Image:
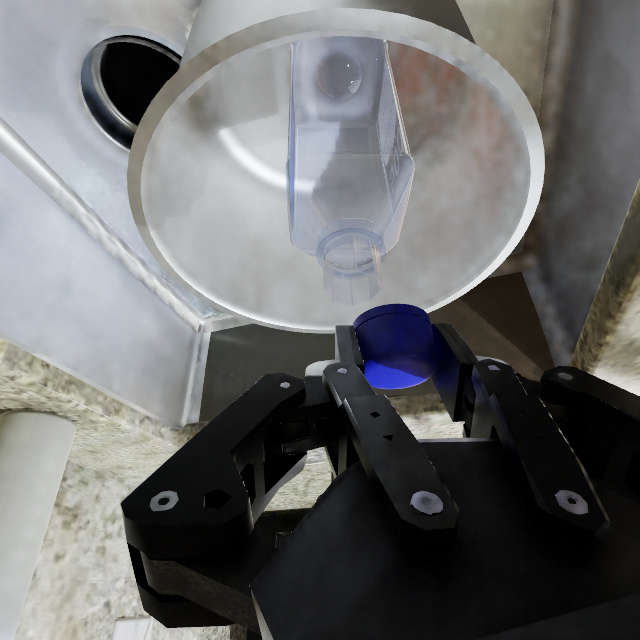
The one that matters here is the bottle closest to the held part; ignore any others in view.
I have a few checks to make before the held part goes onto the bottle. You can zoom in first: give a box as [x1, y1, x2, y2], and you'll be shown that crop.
[260, 210, 490, 440]
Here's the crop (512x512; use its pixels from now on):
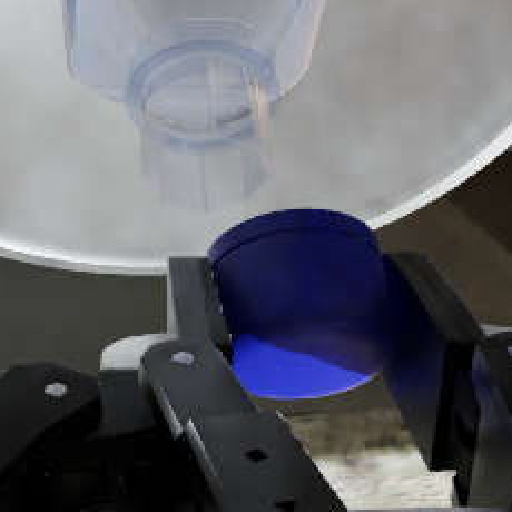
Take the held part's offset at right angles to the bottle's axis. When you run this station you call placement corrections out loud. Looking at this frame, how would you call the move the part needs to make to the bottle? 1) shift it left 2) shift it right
1
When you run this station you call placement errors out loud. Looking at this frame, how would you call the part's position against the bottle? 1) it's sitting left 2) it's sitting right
2
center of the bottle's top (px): (209, 177)
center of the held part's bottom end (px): (290, 259)
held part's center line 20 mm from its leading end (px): (304, 357)
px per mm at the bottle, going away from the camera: 3.1
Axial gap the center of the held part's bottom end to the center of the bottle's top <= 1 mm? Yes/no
no
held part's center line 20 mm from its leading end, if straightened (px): (303, 357)
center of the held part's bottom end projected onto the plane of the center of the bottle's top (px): (279, 172)
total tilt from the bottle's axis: 1°
